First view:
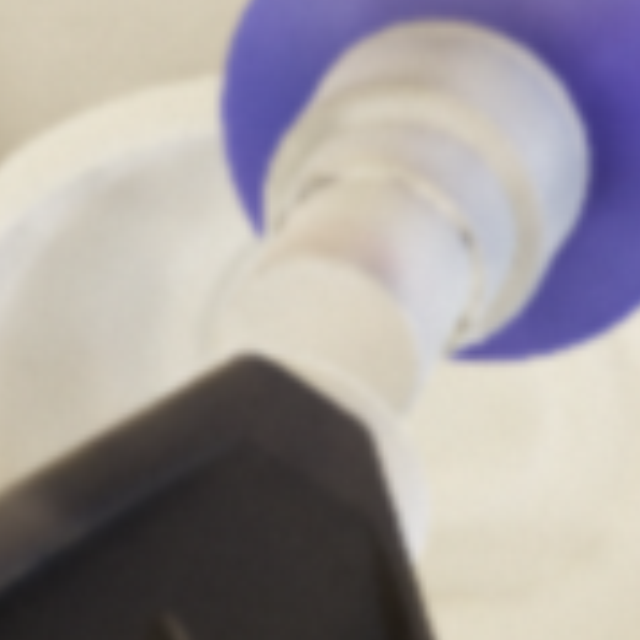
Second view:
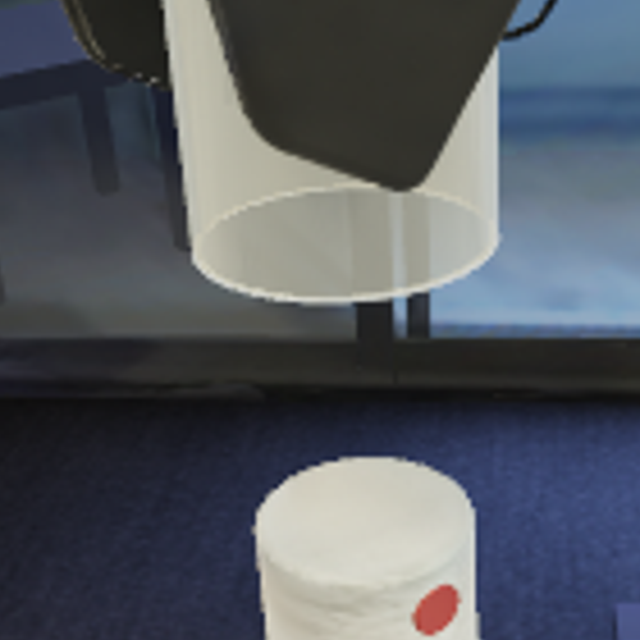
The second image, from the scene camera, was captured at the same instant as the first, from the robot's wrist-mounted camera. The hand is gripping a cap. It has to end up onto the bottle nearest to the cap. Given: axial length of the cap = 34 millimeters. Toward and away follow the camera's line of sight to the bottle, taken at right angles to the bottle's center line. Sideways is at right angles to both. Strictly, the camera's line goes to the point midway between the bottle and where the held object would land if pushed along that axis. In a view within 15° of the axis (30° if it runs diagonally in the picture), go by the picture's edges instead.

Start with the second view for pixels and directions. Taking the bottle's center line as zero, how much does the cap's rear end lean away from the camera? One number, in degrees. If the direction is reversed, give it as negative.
0
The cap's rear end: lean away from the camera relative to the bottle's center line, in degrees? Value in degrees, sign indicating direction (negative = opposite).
0
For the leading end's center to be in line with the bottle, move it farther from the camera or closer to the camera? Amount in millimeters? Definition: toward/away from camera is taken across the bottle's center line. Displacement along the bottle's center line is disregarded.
Closer, 3.4 mm
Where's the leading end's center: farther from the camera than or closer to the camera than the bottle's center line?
Farther
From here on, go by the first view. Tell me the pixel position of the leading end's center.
[281, 486]
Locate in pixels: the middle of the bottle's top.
[318, 357]
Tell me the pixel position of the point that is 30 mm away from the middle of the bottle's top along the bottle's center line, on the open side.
[201, 541]
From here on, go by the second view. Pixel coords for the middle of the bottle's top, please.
[364, 511]
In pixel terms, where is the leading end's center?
[345, 239]
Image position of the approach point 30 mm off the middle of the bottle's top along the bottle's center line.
[336, 142]
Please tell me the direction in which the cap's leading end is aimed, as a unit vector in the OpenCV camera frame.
[0.04, 0.87, 0.50]
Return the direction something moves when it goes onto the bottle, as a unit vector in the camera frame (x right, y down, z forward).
[0.05, 0.87, 0.50]
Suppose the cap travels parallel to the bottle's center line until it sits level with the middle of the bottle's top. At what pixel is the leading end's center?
[363, 487]
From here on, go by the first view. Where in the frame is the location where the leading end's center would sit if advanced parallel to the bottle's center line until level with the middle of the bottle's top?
[358, 358]
